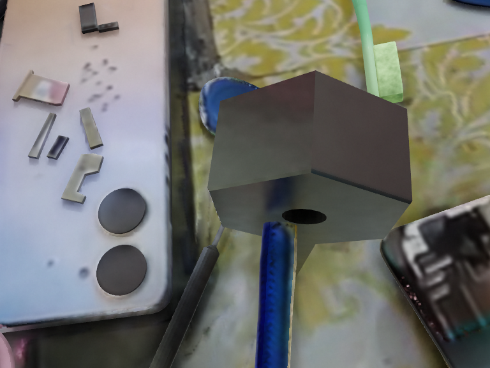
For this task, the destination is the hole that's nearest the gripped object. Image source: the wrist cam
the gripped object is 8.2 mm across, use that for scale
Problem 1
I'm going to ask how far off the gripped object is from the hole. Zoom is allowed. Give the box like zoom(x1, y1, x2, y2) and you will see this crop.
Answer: zoom(220, 190, 390, 360)
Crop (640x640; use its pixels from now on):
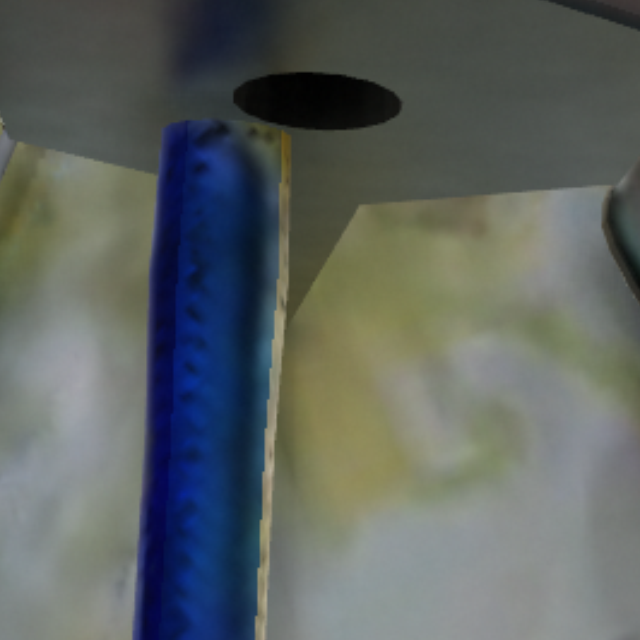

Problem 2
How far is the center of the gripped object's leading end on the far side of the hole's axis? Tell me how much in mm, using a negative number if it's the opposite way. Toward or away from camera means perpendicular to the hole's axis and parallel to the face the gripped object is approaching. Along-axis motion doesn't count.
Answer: 3.4

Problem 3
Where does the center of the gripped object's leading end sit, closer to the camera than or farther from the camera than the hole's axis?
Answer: Farther

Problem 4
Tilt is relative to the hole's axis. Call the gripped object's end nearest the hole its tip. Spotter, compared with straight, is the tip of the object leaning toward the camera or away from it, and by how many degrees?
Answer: Toward the camera, 5°

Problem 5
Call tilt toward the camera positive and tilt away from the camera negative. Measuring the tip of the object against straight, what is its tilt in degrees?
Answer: +5°

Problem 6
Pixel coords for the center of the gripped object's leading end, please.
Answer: (226, 135)

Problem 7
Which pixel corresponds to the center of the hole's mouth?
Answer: (316, 102)

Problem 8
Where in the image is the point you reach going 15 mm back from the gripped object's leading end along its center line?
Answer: (212, 384)

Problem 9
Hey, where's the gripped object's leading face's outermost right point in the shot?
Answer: (292, 139)

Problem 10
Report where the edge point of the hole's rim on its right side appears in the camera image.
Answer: (403, 108)

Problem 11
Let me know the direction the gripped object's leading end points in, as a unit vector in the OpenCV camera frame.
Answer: [0.08, -0.94, 0.33]

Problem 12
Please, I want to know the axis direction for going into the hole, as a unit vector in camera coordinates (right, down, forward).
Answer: [0.10, -0.91, 0.40]

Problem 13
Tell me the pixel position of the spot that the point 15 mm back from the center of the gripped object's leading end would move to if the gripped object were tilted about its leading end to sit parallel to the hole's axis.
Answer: (208, 381)

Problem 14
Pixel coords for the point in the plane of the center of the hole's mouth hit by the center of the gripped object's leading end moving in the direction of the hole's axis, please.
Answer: (227, 115)

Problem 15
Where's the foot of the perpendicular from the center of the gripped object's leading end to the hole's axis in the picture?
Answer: (315, 123)
